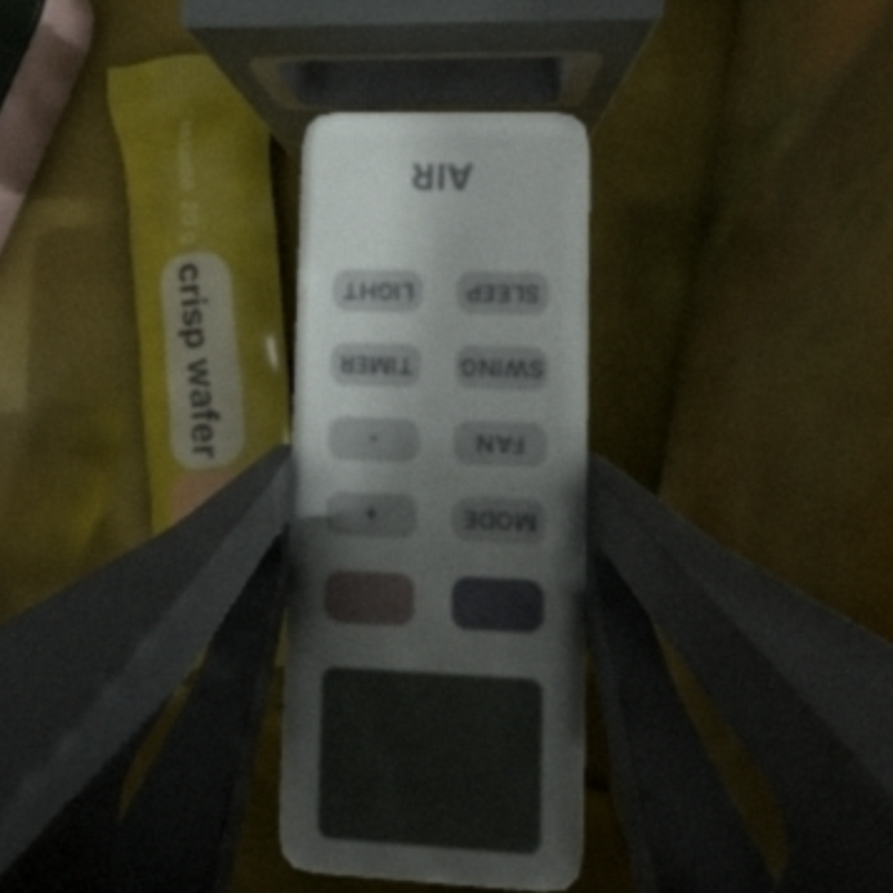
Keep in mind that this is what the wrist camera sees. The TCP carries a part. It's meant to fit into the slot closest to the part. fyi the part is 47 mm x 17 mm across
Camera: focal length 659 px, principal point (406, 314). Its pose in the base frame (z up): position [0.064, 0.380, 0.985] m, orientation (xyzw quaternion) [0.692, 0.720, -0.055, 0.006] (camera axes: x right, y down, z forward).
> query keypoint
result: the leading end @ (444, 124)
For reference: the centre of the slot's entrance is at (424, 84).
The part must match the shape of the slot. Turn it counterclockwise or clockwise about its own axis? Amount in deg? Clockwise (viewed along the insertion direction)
0.7° counterclockwise
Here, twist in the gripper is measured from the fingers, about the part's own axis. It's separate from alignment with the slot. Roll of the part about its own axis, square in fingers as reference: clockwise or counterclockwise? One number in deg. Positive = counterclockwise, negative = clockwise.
2.8
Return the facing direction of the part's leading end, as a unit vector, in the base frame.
[-1.00, -0.02, 0.01]
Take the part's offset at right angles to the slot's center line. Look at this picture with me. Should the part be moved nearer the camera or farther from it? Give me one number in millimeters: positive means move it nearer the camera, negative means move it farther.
-2.8 mm
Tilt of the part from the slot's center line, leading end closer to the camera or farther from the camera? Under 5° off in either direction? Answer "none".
none
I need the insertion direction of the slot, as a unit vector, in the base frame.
[-1.00, -0.02, 0.00]
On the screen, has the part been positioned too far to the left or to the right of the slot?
It has been positioned too far to the right.
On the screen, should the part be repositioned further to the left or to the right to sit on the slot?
It should be repositioned further to the left.
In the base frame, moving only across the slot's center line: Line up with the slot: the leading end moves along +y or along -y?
-y
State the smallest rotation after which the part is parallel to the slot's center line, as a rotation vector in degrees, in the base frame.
[0, -1, 0]
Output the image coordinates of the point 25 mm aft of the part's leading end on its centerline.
(441, 268)
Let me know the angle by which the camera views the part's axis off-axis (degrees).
70.6
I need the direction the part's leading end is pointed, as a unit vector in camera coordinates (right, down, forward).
[0.02, -1.00, 0.06]
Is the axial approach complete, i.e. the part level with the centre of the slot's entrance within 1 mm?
No
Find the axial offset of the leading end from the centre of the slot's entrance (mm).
8.3
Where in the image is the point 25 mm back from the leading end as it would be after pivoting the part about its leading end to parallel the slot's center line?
(442, 268)
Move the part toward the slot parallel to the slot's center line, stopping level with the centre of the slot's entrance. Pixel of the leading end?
(445, 77)
